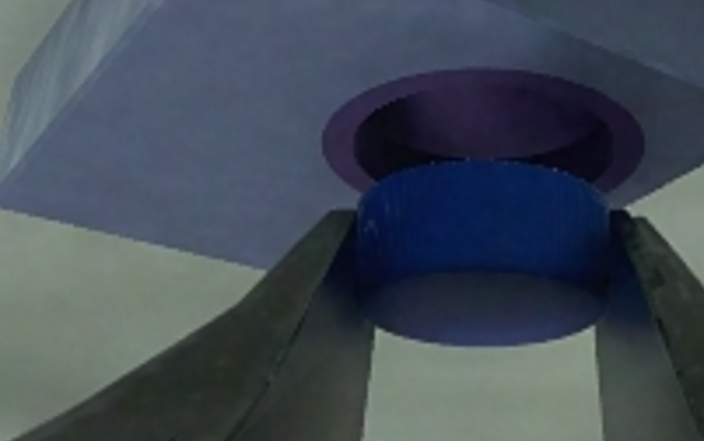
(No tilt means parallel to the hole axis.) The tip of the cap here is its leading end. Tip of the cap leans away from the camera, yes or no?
No
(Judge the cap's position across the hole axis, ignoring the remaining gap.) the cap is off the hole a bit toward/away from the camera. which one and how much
toward, 2.4 mm
